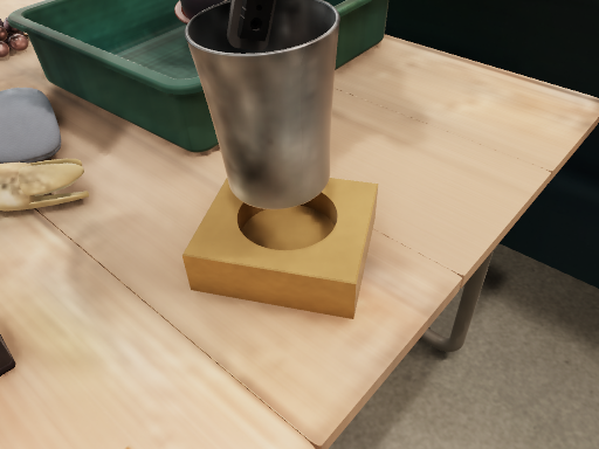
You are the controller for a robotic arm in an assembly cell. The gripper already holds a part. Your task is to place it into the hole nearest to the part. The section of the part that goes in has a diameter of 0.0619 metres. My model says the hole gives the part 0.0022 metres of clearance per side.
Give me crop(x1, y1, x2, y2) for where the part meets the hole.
crop(160, 0, 530, 370)
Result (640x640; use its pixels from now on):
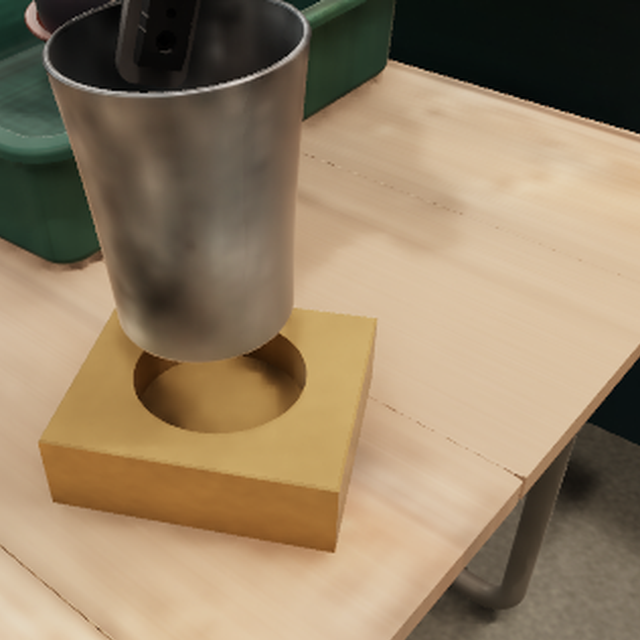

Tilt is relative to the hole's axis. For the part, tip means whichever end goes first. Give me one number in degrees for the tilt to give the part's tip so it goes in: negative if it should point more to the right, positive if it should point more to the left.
+3°

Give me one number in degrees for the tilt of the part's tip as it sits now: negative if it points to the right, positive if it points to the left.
-3°

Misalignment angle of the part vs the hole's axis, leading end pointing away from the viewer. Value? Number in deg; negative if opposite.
0

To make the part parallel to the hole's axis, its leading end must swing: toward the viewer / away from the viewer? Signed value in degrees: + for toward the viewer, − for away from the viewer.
0

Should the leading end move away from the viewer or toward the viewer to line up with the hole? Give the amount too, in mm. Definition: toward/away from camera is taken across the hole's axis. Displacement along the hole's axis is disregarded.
Away, 8.5 mm

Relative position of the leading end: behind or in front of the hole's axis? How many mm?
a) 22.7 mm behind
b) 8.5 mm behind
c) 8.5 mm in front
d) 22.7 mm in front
c
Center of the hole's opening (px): [219, 372]
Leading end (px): [206, 309]
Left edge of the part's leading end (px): [121, 317]
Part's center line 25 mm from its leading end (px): [199, 249]
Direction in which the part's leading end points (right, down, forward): [0.07, 0.73, 0.68]
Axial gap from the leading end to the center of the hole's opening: 36.9 mm
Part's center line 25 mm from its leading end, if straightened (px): [202, 248]
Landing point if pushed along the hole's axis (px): [211, 388]
